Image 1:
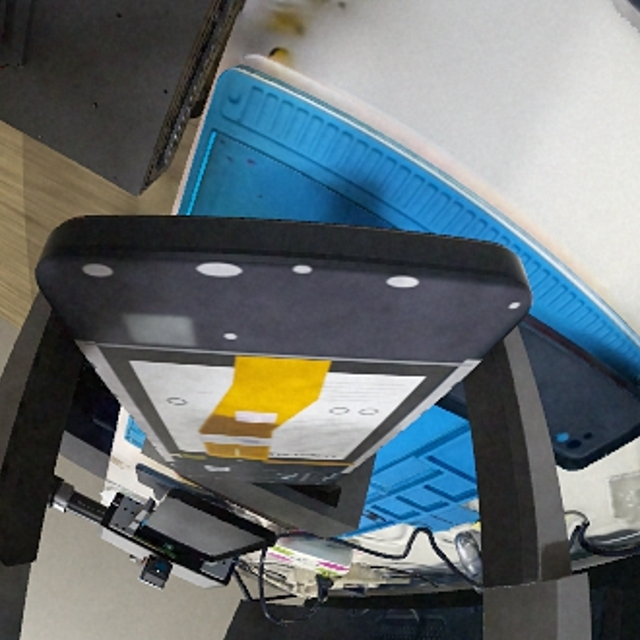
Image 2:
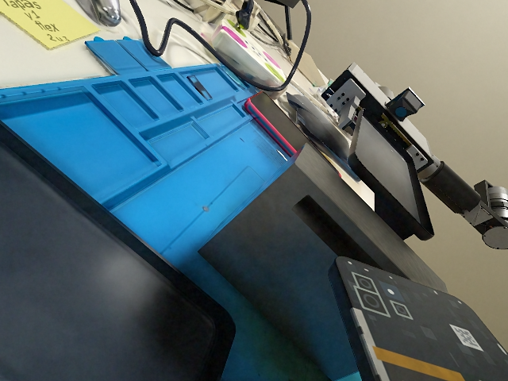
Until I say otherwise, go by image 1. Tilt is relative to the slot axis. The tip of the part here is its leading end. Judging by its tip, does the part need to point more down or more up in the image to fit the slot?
down
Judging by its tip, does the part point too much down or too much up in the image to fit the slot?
up
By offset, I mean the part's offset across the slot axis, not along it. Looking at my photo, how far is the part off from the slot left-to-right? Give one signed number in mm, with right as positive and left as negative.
-19.3 mm
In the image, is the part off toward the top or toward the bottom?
Bottom
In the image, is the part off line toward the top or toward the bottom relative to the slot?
Toward the bottom
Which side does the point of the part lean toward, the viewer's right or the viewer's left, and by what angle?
The viewer's right, 17°
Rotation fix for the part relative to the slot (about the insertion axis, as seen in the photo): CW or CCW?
CW
